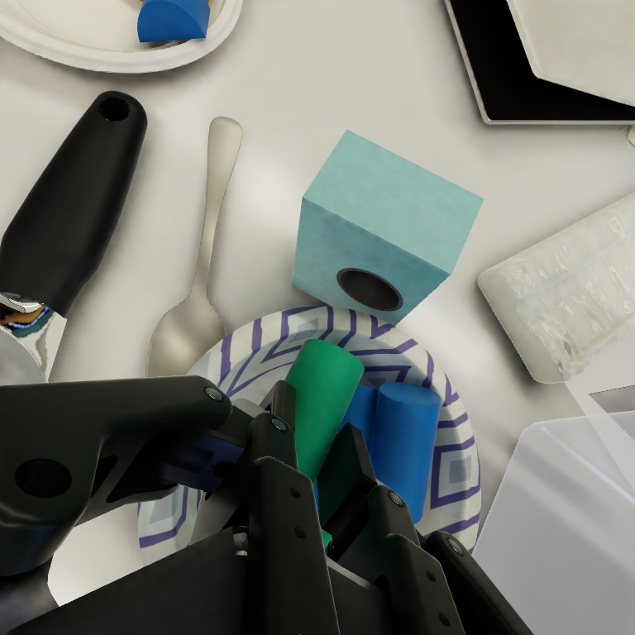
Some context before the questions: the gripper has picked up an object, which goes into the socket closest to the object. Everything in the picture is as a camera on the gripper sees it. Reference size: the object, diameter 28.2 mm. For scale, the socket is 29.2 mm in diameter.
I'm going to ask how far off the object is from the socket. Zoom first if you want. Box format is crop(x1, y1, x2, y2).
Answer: crop(210, 190, 480, 460)
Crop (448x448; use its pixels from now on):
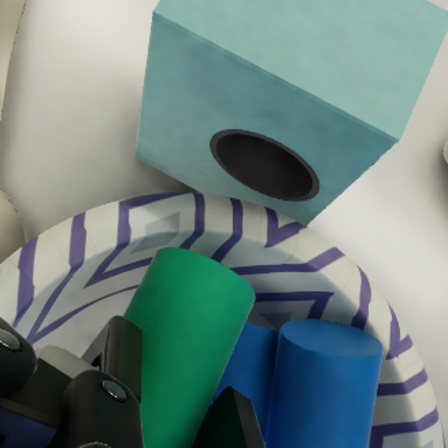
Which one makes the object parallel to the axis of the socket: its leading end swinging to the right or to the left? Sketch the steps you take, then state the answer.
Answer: Leading end at (205, 275)
30 mm back along its center line: (154, 383)
If it were straight, that would be at (150, 382)
The difference has a component of 3.5 px to the right
At about 4.16 px/mm, that's 3.5 / 4.16 = 0.8 mm
Its back end leans asin(0.8 / 30) = 2° that way, so its leading end points to the left
So: Right
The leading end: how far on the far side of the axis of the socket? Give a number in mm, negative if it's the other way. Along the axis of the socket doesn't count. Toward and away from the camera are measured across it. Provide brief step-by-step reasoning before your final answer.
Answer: Leading end at (205, 275), socket at (263, 167)
Gap along the axis ≈ 35.2 mm
Pushed straight in, it lands at (261, 166)
Its miss has a component of 0.2 px further from the camera
Scale that way ≈ 1.62 px/mm
Offset = 0.2 / 1.62 = 0.1 mm
So: 0.1
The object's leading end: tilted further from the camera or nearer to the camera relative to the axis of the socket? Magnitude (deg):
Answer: 3 degrees further
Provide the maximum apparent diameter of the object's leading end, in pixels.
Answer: 110
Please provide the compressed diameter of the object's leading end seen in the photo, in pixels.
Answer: 35
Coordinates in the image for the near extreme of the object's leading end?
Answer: (213, 258)
